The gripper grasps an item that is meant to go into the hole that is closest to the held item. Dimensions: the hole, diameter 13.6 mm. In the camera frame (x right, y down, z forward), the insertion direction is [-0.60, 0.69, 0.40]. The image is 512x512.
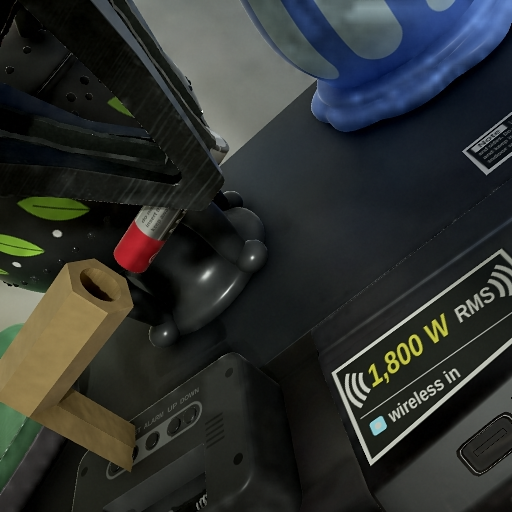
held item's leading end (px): (127, 264)
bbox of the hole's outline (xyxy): [79, 268, 121, 301]
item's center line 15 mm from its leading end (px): (154, 224)
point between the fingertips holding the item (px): (208, 175)
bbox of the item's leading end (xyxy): [111, 251, 143, 276]
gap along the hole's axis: 16.3 mm
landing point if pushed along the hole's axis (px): (98, 302)

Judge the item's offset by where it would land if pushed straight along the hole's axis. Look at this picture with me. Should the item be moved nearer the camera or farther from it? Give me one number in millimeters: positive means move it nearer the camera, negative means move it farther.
-8.1 mm

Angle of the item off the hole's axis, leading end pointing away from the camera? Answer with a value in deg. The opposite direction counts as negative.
0

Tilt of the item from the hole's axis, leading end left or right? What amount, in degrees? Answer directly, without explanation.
right, 2°

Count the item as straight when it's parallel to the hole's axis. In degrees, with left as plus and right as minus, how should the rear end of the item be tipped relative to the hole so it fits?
-2°
